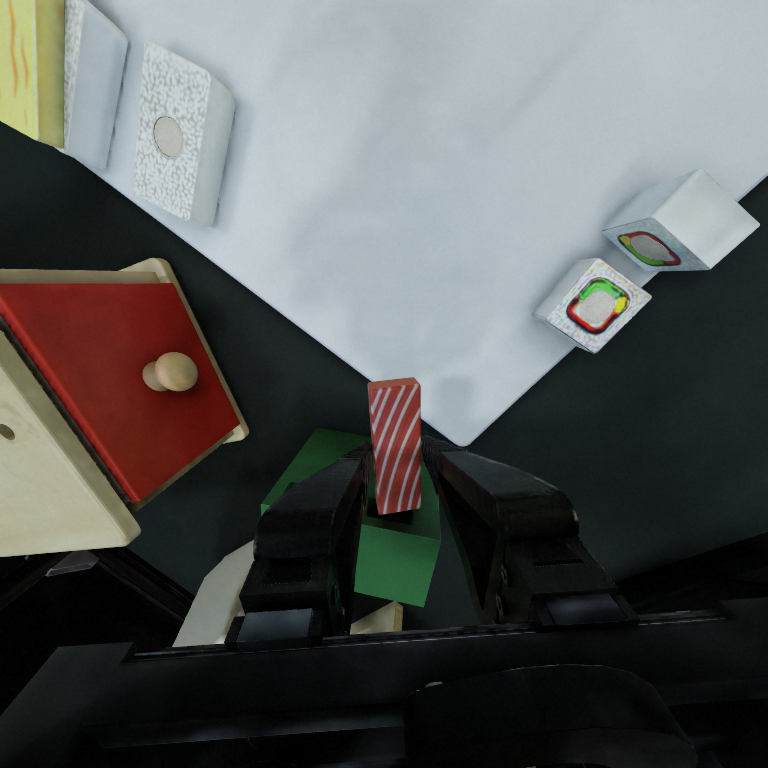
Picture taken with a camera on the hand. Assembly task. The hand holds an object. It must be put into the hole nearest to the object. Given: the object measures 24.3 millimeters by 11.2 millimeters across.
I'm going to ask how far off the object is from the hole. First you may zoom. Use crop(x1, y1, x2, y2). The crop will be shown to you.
crop(290, 320, 520, 550)
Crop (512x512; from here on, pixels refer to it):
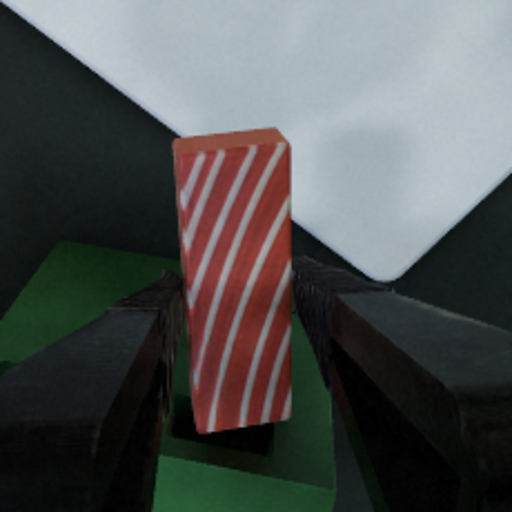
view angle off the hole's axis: 44°
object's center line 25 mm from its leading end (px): (237, 331)
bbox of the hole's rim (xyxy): [164, 393, 275, 457]
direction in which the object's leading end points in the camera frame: [0.05, 0.94, 0.34]
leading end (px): (240, 412)
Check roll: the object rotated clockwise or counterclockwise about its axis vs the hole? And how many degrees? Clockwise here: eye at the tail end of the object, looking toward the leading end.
17° counterclockwise
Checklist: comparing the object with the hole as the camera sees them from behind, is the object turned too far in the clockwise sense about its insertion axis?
No
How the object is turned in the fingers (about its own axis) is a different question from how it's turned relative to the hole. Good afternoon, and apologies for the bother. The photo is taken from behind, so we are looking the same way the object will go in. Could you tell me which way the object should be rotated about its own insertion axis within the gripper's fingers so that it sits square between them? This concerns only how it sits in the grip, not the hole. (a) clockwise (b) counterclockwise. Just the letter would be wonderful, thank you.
a
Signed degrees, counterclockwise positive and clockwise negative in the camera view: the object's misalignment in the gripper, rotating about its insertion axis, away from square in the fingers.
8°
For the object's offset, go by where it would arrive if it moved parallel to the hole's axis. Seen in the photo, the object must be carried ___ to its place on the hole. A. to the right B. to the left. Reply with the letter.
B
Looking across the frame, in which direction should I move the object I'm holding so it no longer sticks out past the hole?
To the left.
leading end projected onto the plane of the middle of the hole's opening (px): (238, 426)
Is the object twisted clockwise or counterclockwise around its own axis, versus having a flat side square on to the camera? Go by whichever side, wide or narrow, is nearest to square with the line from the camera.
counterclockwise
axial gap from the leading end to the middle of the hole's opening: 5 mm
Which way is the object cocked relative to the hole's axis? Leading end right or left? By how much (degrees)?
9° right
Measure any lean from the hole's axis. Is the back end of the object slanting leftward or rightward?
It slants leftward.
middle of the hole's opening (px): (221, 423)
